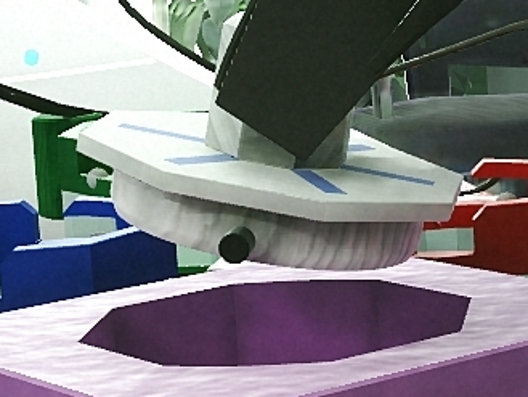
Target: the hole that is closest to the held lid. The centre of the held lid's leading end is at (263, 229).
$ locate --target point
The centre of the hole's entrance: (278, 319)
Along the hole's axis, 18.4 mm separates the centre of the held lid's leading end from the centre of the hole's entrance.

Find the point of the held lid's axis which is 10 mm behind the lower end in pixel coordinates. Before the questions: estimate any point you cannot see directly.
(270, 182)
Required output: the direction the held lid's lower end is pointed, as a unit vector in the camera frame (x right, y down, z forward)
[-0.16, 0.97, 0.18]
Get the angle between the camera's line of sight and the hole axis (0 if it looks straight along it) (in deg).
78
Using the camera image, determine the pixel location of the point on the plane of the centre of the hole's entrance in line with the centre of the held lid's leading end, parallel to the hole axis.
(268, 316)
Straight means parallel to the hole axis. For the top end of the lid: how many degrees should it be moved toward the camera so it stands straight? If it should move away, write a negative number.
-3°
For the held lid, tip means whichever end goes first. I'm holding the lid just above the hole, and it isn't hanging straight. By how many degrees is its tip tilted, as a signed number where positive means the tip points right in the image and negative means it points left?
-13°
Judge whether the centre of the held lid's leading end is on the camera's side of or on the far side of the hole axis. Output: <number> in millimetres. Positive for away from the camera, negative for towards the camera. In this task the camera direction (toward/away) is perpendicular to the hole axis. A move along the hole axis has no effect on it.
3.3
